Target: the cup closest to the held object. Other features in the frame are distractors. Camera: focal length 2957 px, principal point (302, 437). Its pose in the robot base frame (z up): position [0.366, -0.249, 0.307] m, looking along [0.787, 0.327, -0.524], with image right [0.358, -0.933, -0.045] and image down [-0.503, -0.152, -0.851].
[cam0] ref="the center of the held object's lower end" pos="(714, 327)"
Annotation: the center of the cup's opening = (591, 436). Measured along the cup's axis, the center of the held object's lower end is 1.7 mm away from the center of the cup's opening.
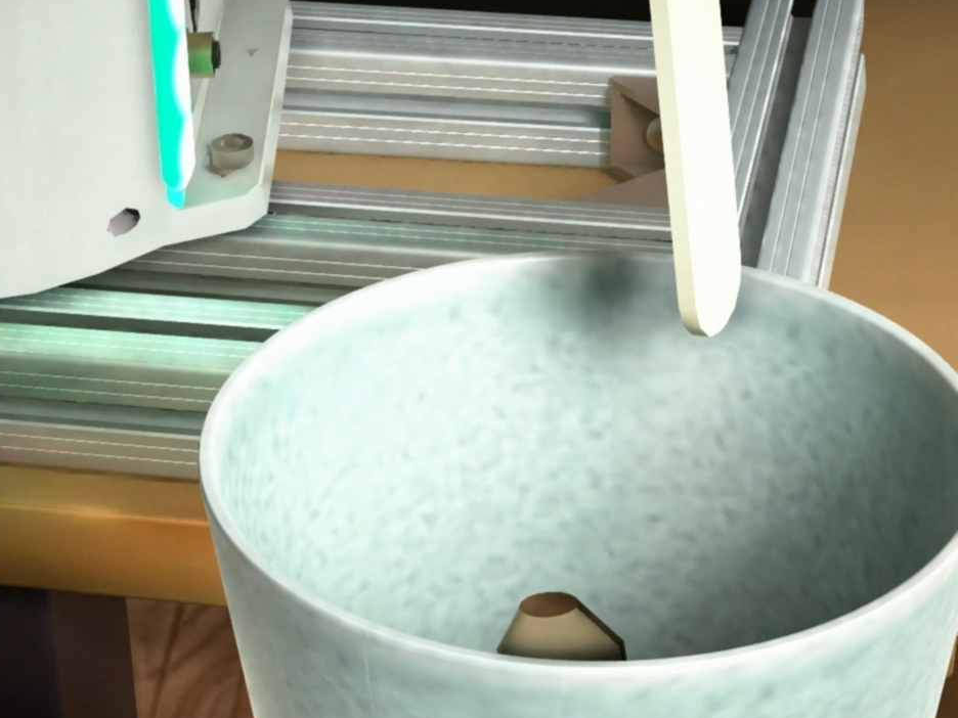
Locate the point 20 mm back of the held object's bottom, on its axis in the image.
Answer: (700, 172)
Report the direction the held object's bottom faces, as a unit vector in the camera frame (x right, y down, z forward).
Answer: [0.14, 0.88, 0.46]
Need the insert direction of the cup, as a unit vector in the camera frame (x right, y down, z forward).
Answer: [0.04, 0.85, 0.52]
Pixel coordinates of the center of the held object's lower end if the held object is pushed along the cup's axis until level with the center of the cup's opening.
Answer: (713, 340)
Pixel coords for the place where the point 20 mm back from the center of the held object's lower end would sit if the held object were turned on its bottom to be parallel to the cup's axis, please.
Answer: (719, 176)
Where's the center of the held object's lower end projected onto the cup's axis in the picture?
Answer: (591, 422)
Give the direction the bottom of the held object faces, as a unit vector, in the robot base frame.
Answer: [-0.03, -0.12, -0.99]
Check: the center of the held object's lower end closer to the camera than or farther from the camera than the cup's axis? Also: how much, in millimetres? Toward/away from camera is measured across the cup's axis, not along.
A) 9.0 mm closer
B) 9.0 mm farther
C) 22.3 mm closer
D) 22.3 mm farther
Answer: D
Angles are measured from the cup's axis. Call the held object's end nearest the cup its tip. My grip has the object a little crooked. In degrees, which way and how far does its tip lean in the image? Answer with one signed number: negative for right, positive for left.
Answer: -6°
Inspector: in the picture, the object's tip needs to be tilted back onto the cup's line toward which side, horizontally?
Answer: Left
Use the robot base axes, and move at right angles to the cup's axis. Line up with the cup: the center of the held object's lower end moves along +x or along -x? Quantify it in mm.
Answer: 25.1 mm -x
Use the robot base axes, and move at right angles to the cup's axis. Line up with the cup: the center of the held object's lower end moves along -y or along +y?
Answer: +y
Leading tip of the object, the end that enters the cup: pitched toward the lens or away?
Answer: Toward the lens
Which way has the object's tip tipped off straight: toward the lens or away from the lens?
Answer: Toward the lens, by 3°.
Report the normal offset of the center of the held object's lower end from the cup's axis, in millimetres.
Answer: 26.2
